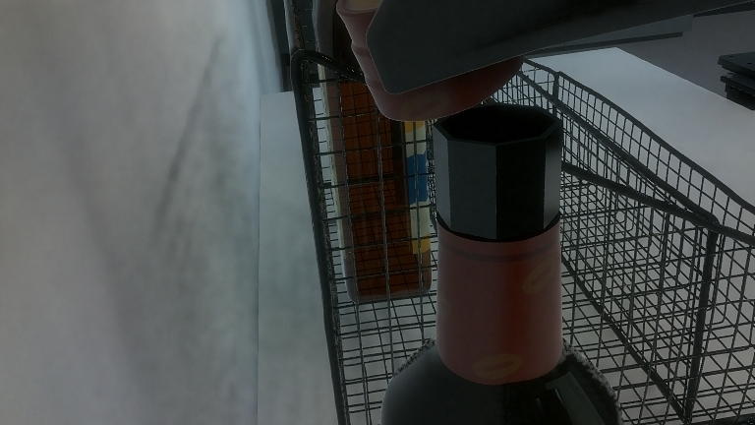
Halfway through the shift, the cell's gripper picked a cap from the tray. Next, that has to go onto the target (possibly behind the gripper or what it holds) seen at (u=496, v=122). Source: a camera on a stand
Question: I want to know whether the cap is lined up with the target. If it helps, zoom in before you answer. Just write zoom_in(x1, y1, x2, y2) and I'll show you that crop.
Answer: zoom_in(250, 0, 580, 330)
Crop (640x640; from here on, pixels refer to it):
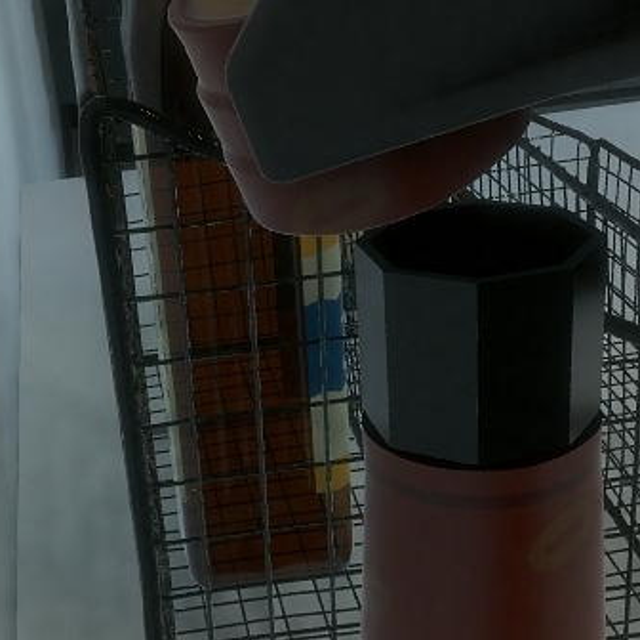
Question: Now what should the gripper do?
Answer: Swing the cap's top 16 degrees right and 10 degrees away from the camera, pivoting on its bottom. Move the cap 9 mm right and 2 mm towards the camera. Then push it straight on.
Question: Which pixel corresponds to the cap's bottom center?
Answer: (391, 164)
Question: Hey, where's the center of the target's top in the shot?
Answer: (478, 237)
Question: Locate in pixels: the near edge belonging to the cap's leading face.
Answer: (396, 235)
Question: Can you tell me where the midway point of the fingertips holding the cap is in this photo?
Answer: (231, 72)
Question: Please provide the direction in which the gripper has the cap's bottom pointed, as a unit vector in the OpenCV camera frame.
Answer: [0.38, 0.76, 0.53]
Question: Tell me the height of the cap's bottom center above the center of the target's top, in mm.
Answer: 8 mm
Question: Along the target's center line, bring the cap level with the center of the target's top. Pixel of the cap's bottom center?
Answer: (393, 234)
